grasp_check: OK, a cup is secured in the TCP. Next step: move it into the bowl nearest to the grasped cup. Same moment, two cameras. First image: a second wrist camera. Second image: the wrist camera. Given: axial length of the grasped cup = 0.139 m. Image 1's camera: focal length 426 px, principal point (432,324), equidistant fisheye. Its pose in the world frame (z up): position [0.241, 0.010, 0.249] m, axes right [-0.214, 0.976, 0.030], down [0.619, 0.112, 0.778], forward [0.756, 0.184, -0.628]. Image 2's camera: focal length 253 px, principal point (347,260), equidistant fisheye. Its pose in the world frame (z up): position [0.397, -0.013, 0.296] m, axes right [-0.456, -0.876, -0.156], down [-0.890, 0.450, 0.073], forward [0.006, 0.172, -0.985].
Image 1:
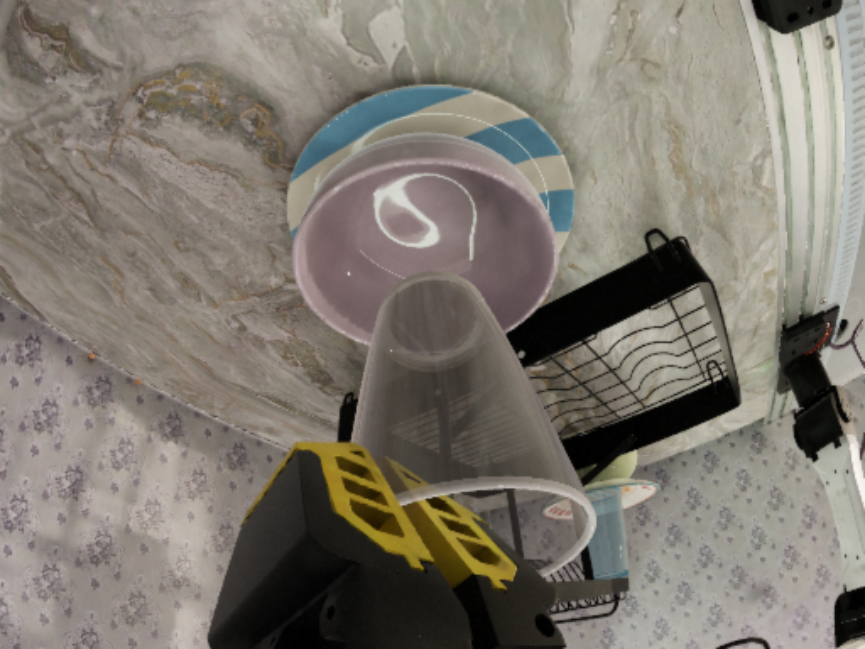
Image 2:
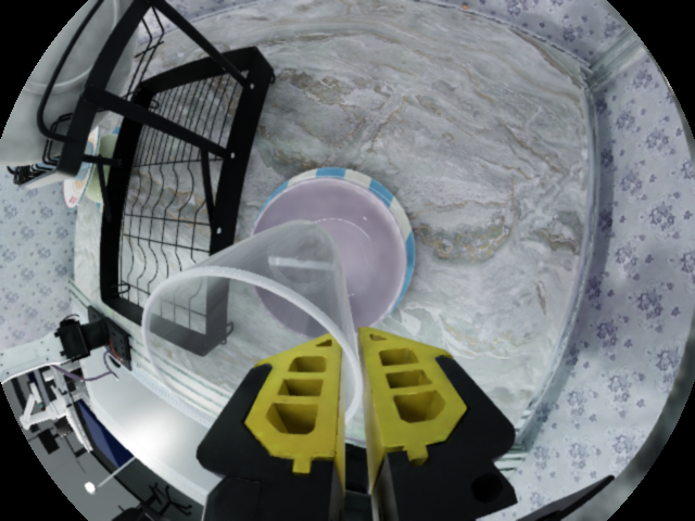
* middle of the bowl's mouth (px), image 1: (425,278)
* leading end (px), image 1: (432,319)
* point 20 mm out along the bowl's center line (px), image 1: (426,304)
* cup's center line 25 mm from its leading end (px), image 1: (436,346)
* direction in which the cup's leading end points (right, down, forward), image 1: [-0.08, -0.55, 0.83]
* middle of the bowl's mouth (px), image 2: (320,261)
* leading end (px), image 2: (302,256)
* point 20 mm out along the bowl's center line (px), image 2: (313,263)
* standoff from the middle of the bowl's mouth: 22.2 mm
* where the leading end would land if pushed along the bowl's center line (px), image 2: (310,254)
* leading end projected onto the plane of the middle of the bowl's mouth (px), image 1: (431,290)

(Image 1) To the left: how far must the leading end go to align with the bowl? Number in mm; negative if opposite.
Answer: 3.0

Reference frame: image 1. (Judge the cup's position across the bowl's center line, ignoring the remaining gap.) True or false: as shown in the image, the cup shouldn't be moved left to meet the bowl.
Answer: False

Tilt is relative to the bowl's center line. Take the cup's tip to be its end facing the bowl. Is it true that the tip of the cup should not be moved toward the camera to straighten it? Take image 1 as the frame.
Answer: No

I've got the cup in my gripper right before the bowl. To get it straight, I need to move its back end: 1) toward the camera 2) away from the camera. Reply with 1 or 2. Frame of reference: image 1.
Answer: 2

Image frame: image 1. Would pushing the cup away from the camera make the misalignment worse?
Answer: Yes

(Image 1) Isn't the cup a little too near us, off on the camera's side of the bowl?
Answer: No

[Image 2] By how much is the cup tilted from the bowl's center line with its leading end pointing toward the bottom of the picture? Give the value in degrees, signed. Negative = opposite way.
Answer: -17
